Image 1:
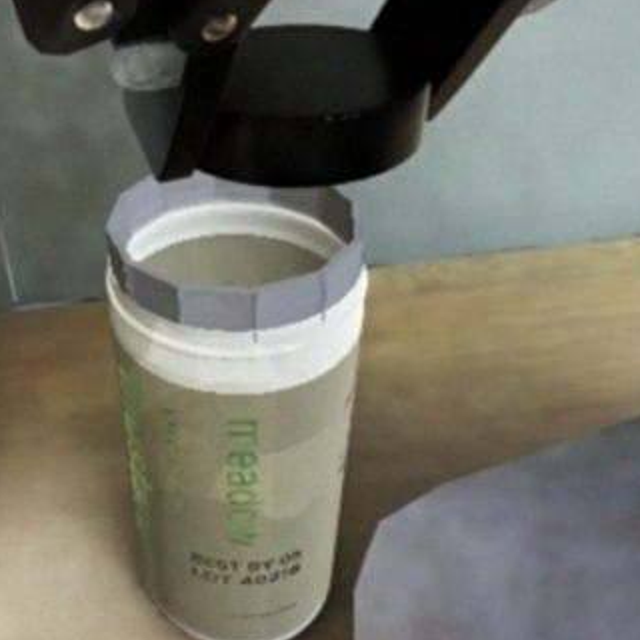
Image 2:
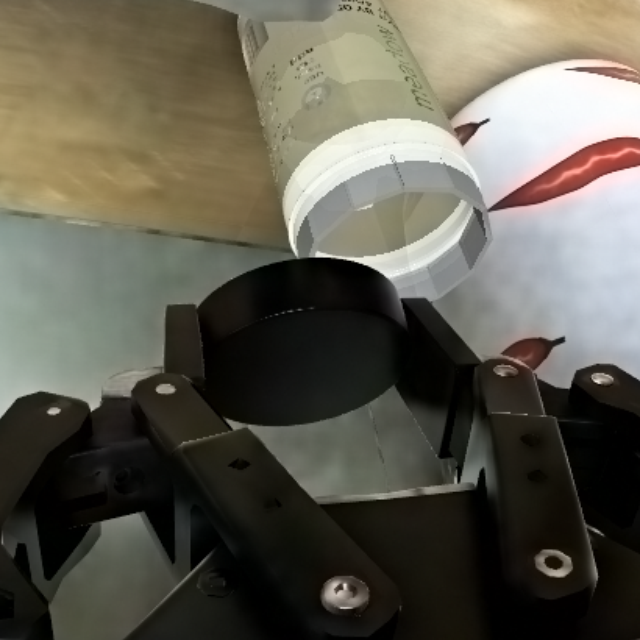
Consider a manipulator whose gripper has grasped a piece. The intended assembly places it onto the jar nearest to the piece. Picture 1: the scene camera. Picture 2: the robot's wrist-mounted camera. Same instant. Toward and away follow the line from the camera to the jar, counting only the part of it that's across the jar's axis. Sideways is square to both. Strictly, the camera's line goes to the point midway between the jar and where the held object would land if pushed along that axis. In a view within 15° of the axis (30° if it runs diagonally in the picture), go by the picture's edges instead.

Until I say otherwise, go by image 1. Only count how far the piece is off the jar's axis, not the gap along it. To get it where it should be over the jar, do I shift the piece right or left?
left
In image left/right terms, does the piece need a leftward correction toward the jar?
Yes
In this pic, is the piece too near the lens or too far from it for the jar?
Too far
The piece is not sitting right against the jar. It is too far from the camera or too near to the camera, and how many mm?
Too far from the camera, by 27 mm.
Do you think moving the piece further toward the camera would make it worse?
No
